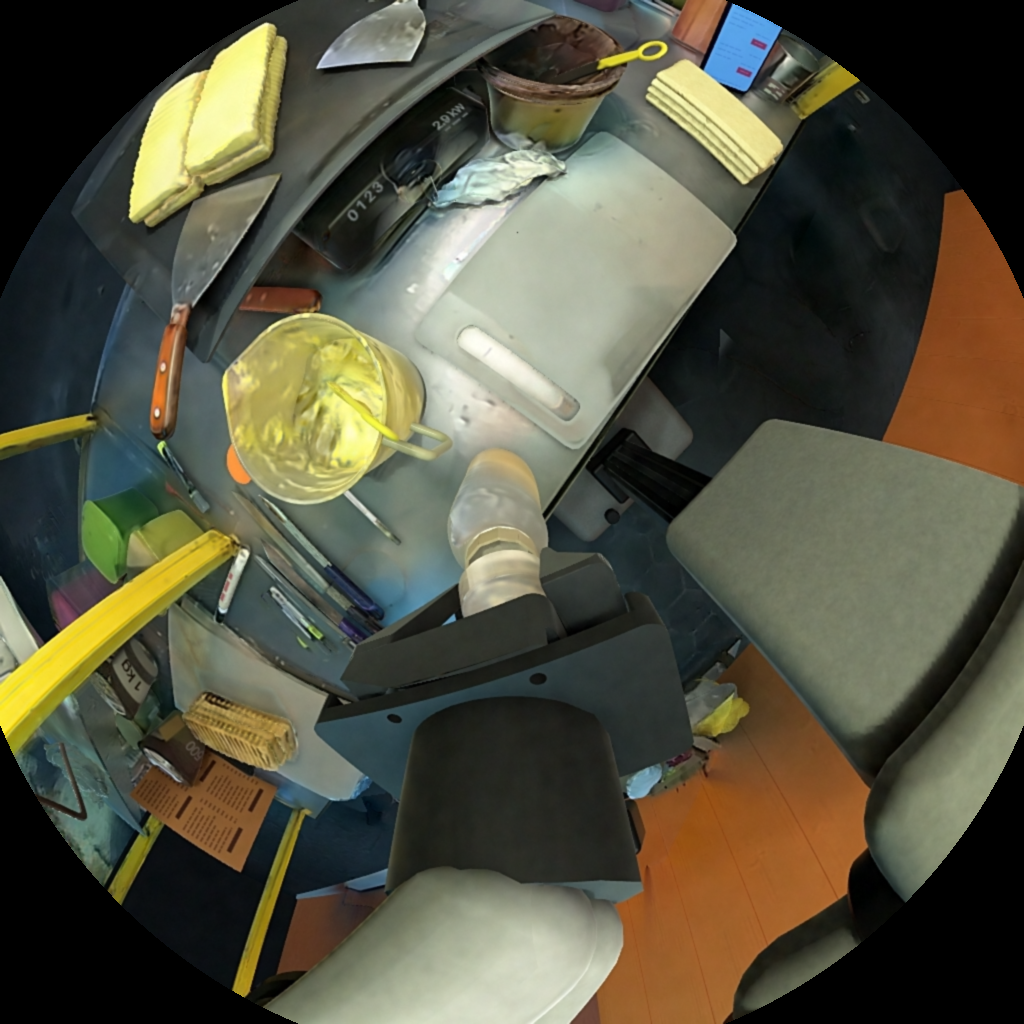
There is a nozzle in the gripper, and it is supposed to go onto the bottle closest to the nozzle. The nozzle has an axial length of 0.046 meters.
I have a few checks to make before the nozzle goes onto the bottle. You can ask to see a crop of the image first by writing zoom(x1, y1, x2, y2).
zoom(420, 510, 580, 670)
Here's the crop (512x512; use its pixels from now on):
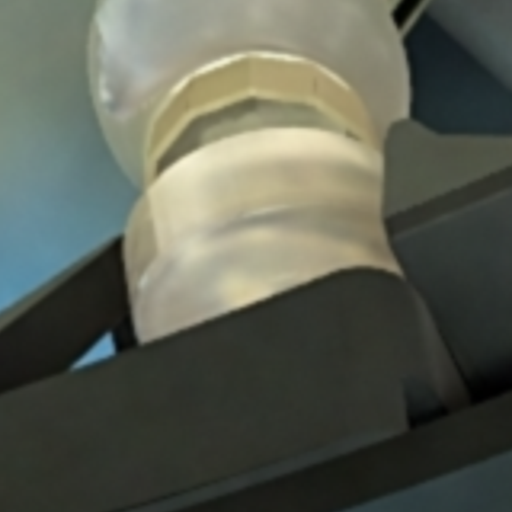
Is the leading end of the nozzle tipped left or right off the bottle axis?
left
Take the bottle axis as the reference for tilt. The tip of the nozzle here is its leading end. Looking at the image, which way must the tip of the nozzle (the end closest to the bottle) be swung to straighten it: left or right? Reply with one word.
right
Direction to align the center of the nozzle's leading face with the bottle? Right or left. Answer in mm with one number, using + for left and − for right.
0.3
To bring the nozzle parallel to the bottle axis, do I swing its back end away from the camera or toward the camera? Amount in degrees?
toward, 19°
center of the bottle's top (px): (265, 205)
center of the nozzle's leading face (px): (268, 229)
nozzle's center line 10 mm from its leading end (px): (276, 280)
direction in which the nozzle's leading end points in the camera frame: [-0.13, -0.60, 0.79]
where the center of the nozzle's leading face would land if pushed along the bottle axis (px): (267, 205)
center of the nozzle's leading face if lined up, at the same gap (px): (265, 229)
